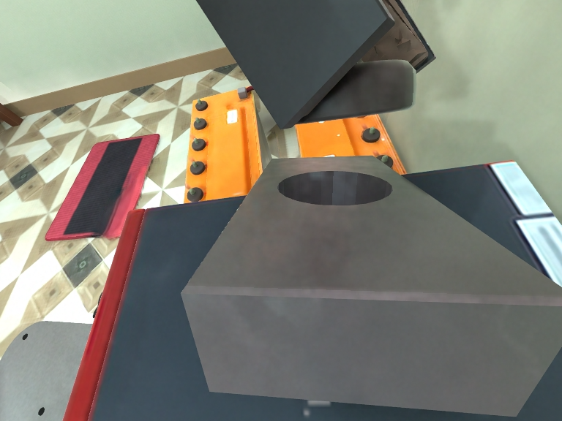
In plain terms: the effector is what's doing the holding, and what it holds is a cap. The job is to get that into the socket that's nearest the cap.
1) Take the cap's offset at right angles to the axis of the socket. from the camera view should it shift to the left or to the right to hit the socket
to the left

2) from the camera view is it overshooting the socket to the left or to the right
to the right

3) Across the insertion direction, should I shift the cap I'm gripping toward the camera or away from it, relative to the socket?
I should shift it away from the camera.

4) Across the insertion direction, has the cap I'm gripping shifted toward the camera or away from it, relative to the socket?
It has shifted toward the camera.

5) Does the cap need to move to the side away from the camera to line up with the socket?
Yes

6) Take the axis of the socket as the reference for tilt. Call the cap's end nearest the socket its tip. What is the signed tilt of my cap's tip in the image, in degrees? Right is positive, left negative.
5°

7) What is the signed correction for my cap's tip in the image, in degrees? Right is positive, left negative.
-5°

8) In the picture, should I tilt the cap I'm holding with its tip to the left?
Yes
